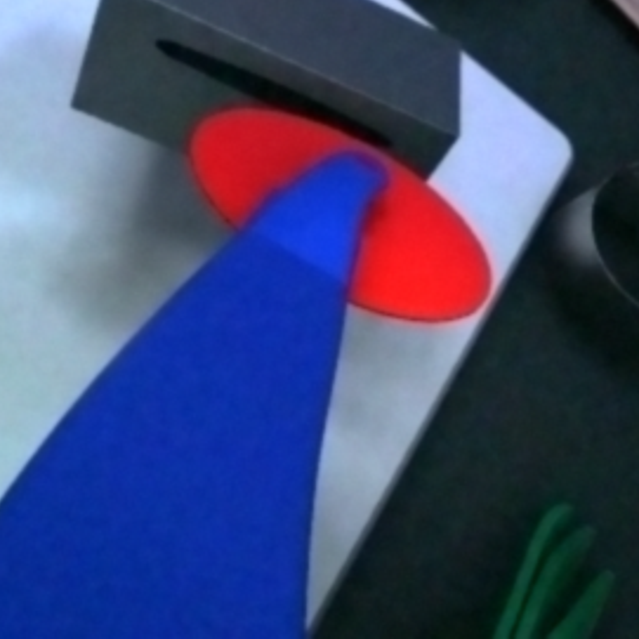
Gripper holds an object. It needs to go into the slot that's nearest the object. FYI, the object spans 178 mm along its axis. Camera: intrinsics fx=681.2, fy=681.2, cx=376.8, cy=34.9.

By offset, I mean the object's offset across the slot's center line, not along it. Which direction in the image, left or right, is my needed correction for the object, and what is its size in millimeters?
Left, 22 mm

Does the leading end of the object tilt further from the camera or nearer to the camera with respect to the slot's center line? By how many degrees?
Further, 19 degrees

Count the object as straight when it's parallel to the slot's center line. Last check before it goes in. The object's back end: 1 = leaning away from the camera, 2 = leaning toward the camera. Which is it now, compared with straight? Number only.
2
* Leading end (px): (358, 141)
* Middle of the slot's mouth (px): (277, 95)
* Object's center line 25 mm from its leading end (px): (348, 187)
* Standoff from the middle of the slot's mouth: 11 mm
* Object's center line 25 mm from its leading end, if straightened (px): (342, 222)
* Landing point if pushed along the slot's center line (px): (364, 112)
